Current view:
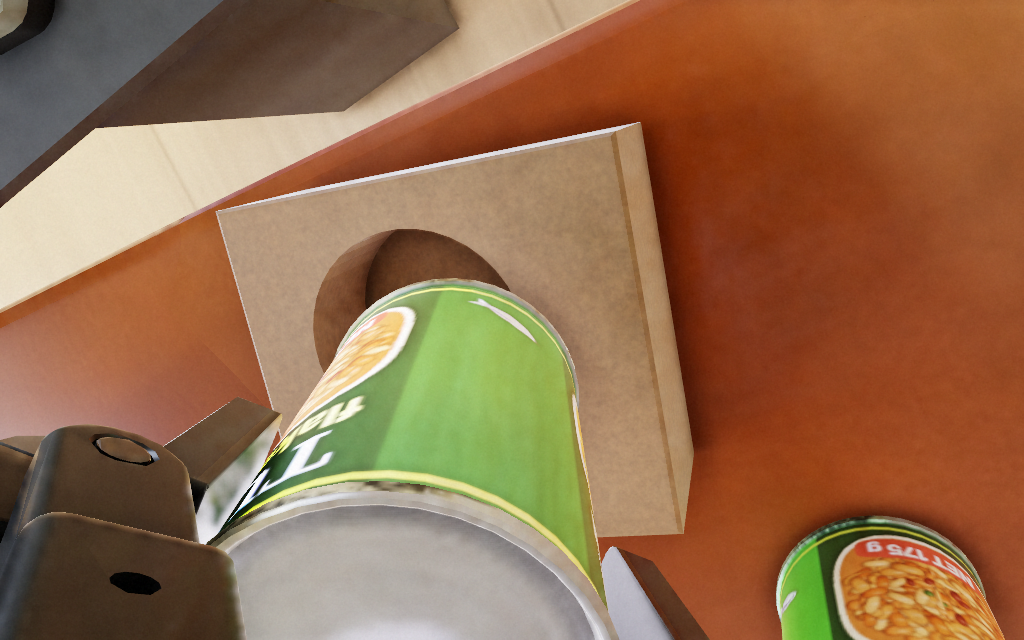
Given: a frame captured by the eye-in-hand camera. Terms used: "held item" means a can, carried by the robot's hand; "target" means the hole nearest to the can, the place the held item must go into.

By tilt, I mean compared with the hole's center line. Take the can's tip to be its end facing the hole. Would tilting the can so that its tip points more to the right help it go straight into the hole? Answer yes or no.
yes

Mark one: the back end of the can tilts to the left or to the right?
right

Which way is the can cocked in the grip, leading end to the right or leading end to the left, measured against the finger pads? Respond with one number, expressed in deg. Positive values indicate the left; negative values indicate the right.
0

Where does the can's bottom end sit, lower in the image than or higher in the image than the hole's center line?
lower

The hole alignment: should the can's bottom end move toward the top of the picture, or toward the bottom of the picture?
up

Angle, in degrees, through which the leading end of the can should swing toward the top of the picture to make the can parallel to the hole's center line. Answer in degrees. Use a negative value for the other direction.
-1
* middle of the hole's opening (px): (416, 342)
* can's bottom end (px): (454, 397)
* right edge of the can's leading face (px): (578, 398)
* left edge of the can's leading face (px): (330, 397)
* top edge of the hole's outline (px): (412, 228)
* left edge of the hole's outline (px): (313, 333)
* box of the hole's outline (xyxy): [313, 228, 527, 447]
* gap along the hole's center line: 17 mm
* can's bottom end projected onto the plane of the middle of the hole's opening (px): (478, 371)
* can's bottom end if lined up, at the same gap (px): (387, 365)
